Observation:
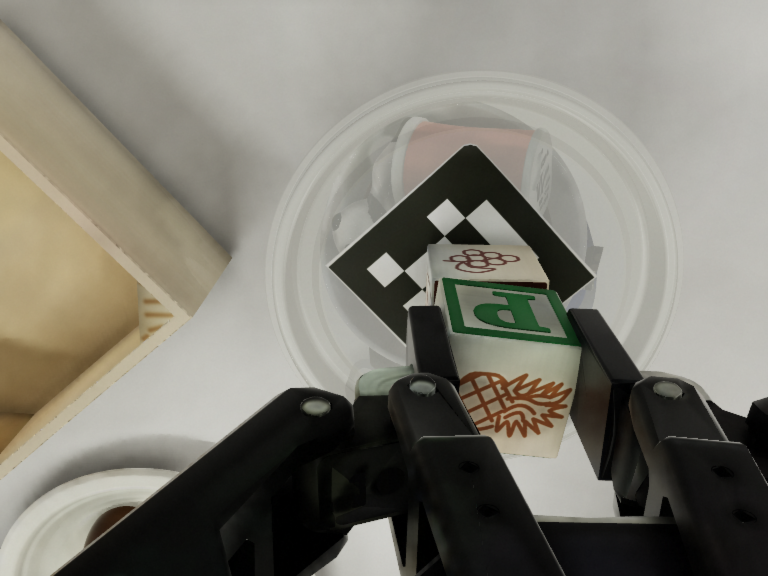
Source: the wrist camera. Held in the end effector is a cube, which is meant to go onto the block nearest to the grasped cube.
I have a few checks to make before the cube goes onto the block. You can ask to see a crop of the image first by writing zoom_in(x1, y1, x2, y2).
zoom_in(350, 230, 600, 480)
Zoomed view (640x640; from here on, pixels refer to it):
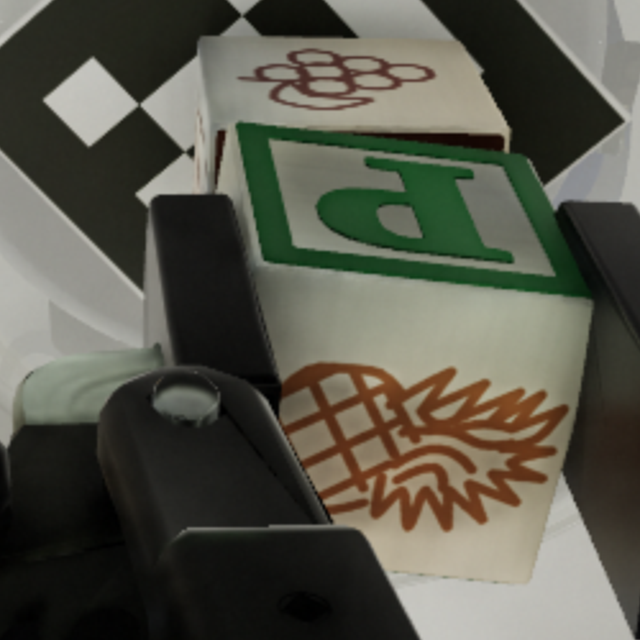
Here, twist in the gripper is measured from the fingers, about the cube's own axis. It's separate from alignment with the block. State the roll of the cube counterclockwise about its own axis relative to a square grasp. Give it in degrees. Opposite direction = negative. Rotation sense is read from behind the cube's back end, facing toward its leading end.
-6
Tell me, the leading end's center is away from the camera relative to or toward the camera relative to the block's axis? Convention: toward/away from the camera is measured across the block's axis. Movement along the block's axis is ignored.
toward
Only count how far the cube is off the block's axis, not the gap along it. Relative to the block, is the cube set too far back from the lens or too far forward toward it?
Too far forward toward the lens, 0.6 mm.
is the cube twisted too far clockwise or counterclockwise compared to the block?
clockwise
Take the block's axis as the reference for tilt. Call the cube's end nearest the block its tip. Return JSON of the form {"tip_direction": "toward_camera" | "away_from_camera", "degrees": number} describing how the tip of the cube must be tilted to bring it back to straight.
{"tip_direction": "away_from_camera", "degrees": 4}
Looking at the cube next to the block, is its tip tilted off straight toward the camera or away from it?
Its tip is tilted off toward the camera.
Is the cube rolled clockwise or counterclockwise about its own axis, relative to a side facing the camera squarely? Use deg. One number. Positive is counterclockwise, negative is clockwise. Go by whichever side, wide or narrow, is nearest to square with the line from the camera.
-25
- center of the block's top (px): (351, 264)
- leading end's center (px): (351, 269)
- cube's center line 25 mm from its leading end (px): (390, 405)
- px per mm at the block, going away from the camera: 9.1
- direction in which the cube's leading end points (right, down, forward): [-0.01, -0.41, 0.91]
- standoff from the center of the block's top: 2.3 mm
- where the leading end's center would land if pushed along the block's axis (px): (348, 259)
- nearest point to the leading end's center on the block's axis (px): (354, 274)
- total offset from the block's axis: 0.6 mm
